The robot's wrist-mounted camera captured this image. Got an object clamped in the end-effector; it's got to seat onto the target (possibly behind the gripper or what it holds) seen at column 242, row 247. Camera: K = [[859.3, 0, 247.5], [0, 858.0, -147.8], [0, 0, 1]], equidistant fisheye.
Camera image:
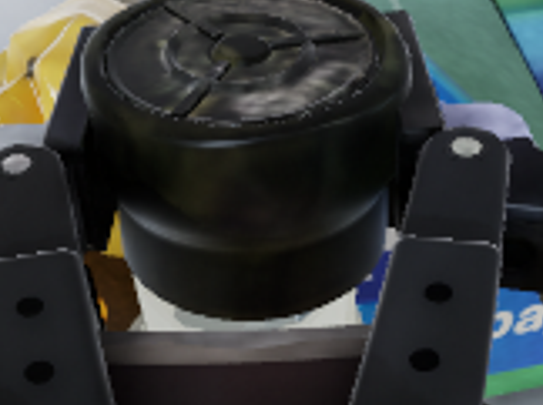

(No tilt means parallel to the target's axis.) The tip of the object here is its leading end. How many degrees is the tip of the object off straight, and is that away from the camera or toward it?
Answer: 10°, toward the camera
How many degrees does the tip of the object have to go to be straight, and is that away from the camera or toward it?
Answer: 10°, away from the camera
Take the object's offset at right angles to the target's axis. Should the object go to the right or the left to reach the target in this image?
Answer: The left
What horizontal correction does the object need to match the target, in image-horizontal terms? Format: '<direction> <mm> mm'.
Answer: left 2.4 mm
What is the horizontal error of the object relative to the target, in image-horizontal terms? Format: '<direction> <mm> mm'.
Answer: right 2.4 mm
